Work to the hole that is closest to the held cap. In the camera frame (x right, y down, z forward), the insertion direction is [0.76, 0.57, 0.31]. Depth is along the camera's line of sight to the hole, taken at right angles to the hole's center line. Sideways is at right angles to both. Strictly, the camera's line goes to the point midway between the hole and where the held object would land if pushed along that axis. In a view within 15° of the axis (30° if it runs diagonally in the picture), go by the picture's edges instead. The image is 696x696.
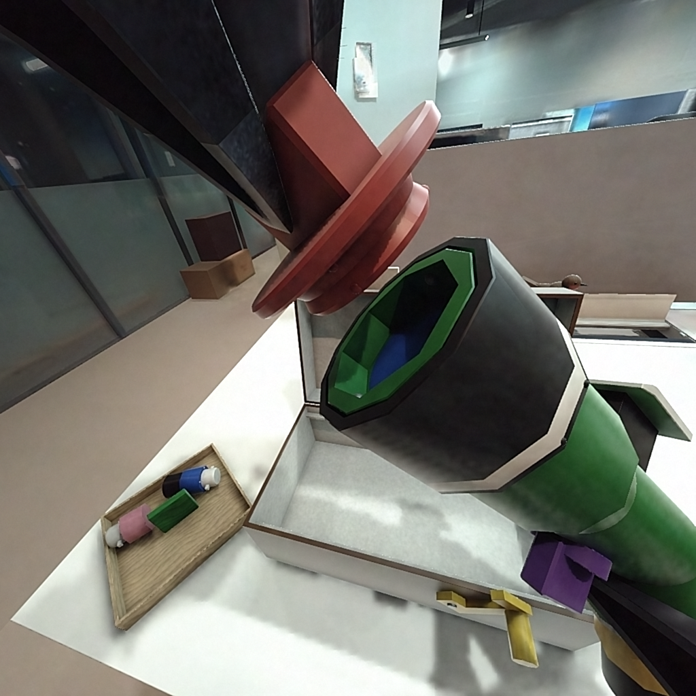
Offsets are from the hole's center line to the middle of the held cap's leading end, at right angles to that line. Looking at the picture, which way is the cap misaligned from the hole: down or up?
Up
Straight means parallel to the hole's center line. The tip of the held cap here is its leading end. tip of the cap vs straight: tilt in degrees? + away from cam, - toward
+6°
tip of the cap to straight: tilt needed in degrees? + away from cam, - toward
-6°
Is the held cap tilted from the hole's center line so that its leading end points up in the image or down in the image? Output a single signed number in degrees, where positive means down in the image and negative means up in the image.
3
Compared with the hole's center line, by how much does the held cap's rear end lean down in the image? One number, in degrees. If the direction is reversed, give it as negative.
-3
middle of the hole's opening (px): (385, 326)
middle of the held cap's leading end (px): (364, 257)
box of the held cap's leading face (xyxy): [313, 193, 432, 318]
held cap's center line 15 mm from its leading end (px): (321, 212)
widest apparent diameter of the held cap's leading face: 170 px
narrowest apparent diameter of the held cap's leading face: 41 px
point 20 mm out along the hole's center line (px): (329, 279)
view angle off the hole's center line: 69 degrees
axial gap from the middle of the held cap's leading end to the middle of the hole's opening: 16.0 mm
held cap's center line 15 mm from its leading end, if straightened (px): (319, 215)
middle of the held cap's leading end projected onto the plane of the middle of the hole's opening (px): (406, 295)
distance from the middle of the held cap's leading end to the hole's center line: 10.6 mm
